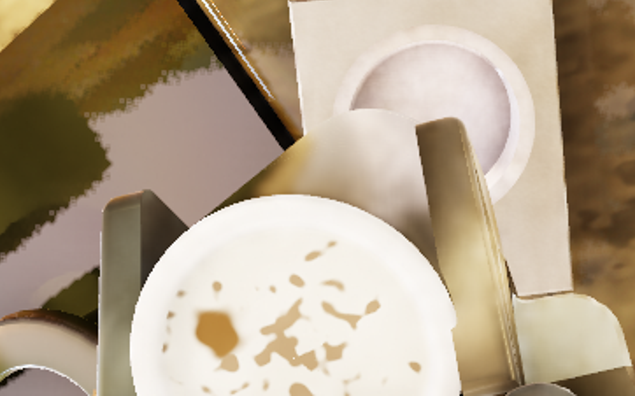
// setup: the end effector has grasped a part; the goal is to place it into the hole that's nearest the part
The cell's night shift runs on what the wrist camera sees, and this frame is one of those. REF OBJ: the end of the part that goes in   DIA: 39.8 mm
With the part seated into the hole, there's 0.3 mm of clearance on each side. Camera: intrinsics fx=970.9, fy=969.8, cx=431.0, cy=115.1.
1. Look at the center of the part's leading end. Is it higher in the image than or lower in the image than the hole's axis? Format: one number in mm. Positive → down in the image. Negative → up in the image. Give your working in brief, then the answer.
Leading end at (373, 200), hole at (434, 125)
Gap along the axis ≈ 23.4 mm
Pushed straight in, it lands at (371, 177)
Its miss has a component of 50.7 px down in the image
Scale that way ≈ 4.19 px/mm
Offset = 50.7 / 4.19 = 12.1 mm
Answer: 12.1
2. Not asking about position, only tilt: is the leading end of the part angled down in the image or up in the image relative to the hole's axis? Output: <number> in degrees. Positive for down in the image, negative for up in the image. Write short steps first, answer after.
Leading end at (373, 200)
50 mm back along its center line: (338, 265)
If it were straight, that would be at (381, 273)
The difference has a component of 8.0 px up in the image
At about 6.02 px/mm, that's 8.0 / 6.02 = 1.3 mm
Its tail end leans asin(1.3 / 50) = 1° that way, so its leading end points down in the image
Answer: 1
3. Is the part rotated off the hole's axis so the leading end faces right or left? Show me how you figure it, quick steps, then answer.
Leading end at (373, 200)
50 mm back along its center line: (338, 265)
If it were straight, that would be at (381, 273)
The difference has a component of 42.7 px left
At about 6.26 px/mm, that's 42.7 / 6.26 = 6.8 mm
Its tail end leans asin(6.8 / 50) = 8° that way, so its leading end points right
Answer: Right
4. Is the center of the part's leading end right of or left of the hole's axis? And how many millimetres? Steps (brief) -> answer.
Leading end at (373, 200), hole at (434, 125)
Gap along the axis ≈ 23.4 mm
Pushed straight in, it lands at (371, 177)
Its miss has a component of 63.5 px left
Scale that way ≈ 4.26 px/mm
Offset = 63.5 / 4.26 = 14.9 mm
Answer: 14.9 mm left
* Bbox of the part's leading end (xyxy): [280, 107, 467, 291]
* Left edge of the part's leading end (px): (280, 199)
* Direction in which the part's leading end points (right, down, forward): [0.05, -0.12, 0.99]
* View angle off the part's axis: 14°
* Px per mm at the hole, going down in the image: 4.2
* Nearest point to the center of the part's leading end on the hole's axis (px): (444, 143)
